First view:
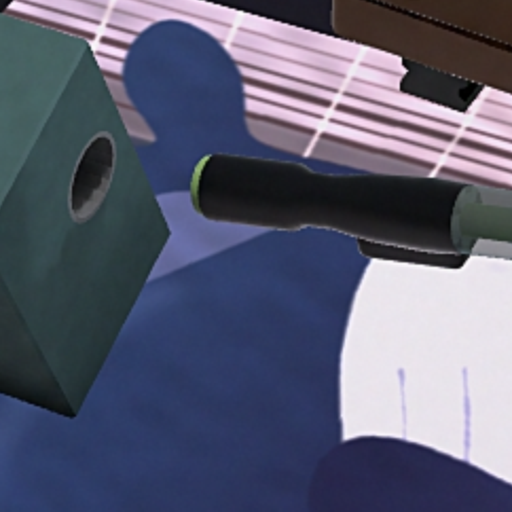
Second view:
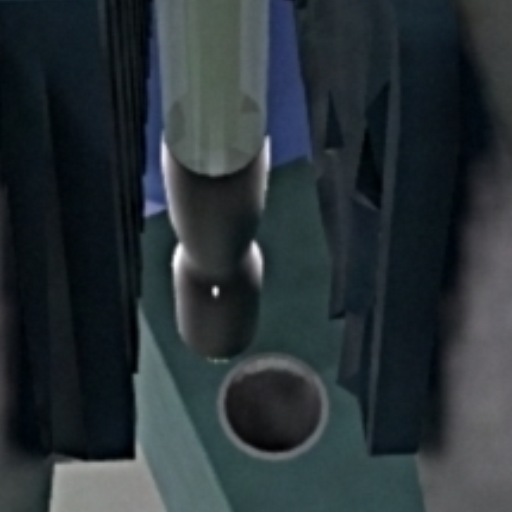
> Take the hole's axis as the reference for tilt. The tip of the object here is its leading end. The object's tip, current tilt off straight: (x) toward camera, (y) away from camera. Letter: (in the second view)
y
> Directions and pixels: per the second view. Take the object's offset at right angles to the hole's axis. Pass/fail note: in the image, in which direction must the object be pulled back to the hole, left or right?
Right
